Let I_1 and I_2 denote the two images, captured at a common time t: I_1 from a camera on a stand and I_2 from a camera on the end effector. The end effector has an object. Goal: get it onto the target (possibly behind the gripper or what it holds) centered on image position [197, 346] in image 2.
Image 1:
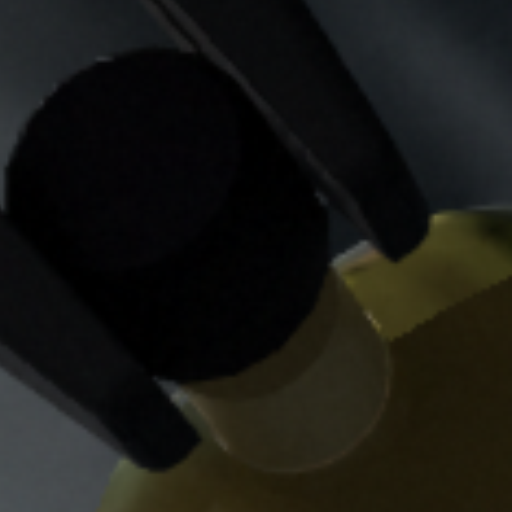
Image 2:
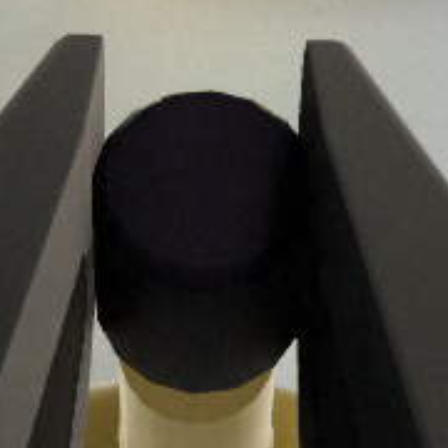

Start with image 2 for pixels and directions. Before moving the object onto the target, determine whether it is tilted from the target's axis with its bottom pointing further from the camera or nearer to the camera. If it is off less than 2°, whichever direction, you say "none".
further
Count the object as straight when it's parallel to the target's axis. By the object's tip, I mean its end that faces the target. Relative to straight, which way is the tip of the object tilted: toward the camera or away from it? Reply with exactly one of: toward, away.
away
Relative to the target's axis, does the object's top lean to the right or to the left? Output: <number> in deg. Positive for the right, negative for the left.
1
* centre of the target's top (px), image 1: [243, 309]
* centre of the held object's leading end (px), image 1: [207, 264]
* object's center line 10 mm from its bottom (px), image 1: [149, 191]
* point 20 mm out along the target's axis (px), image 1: [142, 172]
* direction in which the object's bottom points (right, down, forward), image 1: [0.35, 0.38, 0.86]
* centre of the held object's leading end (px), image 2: [200, 291]
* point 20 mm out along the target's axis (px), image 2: [201, 173]
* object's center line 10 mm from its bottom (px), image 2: [203, 210]
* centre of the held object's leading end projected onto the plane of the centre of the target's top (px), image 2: [199, 347]
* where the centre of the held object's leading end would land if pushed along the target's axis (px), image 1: [241, 310]
